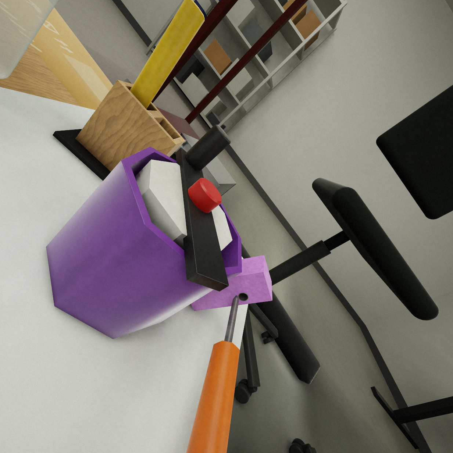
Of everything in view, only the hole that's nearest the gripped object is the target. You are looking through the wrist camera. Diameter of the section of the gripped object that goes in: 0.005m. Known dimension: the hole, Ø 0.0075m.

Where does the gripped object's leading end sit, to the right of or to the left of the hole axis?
Left
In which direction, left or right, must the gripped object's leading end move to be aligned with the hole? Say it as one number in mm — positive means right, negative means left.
5.3
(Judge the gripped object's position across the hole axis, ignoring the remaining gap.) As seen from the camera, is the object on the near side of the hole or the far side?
near
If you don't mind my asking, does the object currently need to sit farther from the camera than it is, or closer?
farther
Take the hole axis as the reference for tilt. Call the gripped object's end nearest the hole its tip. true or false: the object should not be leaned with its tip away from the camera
false
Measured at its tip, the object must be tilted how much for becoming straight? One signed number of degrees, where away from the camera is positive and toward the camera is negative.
+4°
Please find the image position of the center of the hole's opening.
[243, 296]
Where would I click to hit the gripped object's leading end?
[236, 296]
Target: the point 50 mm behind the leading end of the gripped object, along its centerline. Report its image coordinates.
[225, 357]
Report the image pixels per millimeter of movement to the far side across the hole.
1.0
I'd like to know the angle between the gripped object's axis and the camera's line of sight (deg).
44 degrees
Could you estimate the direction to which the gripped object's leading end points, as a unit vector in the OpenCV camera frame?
[0.17, -0.42, 0.89]
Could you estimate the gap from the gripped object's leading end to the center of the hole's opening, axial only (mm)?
2.5 mm
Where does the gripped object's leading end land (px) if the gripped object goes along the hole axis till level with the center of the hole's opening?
[237, 293]
